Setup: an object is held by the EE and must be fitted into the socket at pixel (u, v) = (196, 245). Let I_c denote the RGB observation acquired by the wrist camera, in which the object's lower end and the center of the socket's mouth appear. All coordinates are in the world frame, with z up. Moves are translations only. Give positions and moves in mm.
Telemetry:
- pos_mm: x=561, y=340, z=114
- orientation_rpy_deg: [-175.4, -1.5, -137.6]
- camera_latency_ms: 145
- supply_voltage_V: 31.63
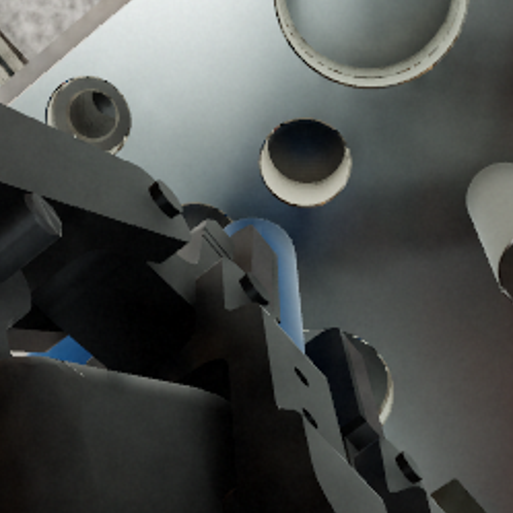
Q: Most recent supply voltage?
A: 31.63 V

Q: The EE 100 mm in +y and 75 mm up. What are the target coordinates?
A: x=561, y=440, z=189
